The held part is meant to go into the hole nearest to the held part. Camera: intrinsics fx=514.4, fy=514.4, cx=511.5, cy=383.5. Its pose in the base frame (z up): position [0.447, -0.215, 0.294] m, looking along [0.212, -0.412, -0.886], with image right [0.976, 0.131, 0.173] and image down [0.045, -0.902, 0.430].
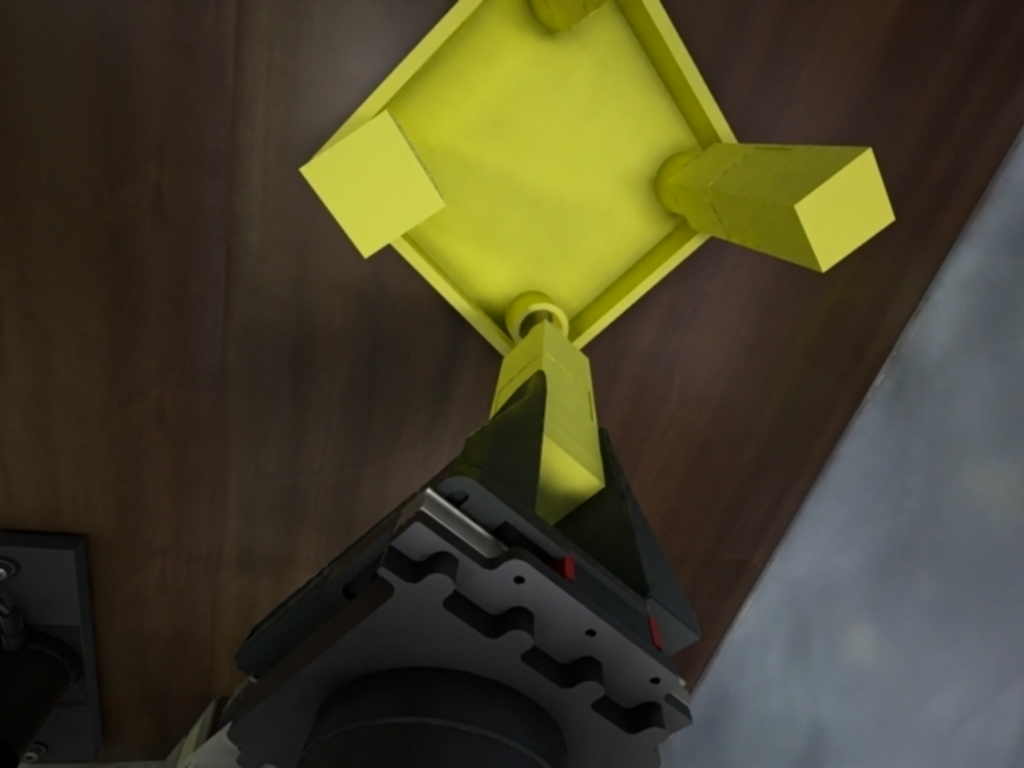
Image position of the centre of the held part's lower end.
[546, 339]

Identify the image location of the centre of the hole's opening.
[540, 330]

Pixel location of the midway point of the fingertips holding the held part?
[548, 423]

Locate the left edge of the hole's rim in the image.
[518, 332]

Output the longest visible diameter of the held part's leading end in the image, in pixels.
39

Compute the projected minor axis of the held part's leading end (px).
35

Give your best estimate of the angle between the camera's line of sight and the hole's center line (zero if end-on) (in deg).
24

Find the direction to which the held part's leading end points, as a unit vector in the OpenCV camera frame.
[0.08, -0.45, 0.89]

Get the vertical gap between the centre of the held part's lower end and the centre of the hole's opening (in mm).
12.1

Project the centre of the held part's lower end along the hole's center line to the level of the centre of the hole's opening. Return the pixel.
[541, 332]

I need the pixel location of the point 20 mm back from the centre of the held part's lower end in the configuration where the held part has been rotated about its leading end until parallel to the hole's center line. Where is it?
[555, 353]

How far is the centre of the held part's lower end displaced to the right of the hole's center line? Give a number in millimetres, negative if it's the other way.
0.2

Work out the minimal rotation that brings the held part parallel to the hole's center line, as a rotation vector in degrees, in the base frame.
[-3, 14, 0]

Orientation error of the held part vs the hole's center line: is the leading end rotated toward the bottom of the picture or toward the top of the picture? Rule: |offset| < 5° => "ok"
ok

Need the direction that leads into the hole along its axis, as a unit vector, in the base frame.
[0.00, 0.00, -1.00]

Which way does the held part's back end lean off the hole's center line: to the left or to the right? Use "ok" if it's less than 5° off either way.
Left

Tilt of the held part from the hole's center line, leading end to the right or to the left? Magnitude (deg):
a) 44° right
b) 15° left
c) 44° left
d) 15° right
d
